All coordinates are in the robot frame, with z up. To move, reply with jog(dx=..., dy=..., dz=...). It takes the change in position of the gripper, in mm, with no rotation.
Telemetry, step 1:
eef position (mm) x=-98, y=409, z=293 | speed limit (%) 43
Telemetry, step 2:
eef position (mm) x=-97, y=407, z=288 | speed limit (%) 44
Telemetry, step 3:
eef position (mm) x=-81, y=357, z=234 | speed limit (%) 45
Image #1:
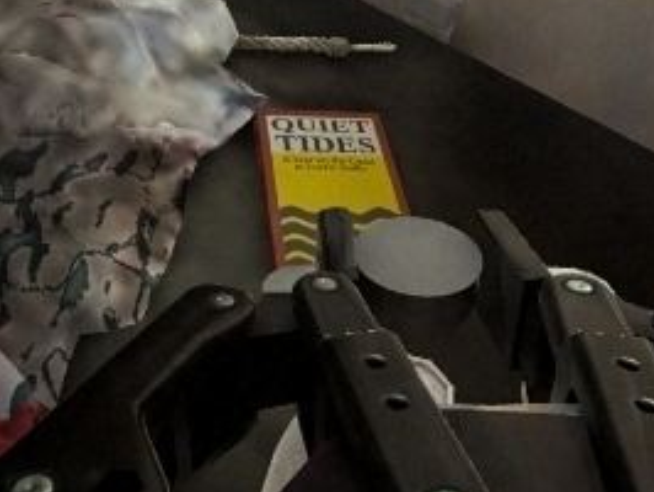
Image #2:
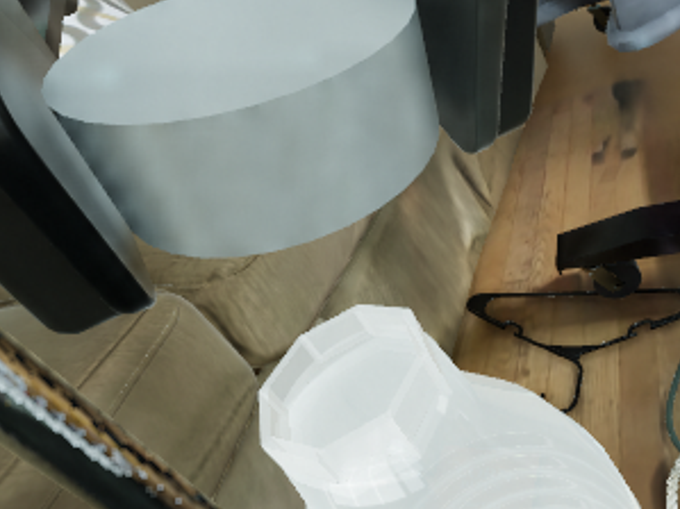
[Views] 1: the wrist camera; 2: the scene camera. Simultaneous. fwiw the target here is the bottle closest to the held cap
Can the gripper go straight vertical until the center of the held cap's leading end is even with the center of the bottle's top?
jog(dx=0, dy=0, dz=-33)
